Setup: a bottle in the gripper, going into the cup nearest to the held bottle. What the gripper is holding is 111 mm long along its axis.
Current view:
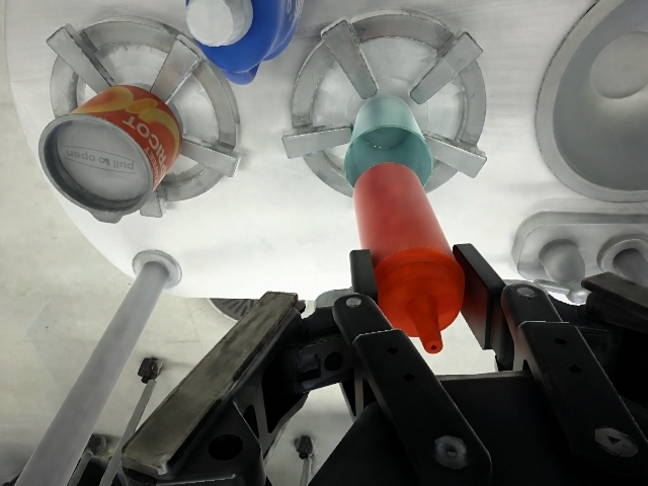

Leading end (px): [387, 194]
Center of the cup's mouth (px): [388, 167]
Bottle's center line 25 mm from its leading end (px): [393, 216]
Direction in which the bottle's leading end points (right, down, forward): [-0.01, -0.50, 0.86]
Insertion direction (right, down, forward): [0.07, -0.58, 0.81]
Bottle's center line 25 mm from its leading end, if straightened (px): [389, 220]
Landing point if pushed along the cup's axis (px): [384, 168]
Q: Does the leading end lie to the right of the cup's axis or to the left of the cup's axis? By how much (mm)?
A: Left, 1.9 mm
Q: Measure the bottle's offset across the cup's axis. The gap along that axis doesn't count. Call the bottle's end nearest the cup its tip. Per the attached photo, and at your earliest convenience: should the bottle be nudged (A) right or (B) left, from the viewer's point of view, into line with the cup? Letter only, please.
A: A
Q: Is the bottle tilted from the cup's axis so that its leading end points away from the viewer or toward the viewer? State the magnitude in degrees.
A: Away, 5 degrees
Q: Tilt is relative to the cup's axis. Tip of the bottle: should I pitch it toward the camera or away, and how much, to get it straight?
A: Toward, 5°
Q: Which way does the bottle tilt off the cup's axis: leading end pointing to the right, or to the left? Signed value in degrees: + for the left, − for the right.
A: +5
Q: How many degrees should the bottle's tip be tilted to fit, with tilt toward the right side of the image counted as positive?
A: 5°
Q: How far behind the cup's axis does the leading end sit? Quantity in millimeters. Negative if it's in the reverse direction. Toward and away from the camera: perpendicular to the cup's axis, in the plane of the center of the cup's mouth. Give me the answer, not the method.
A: +0.7
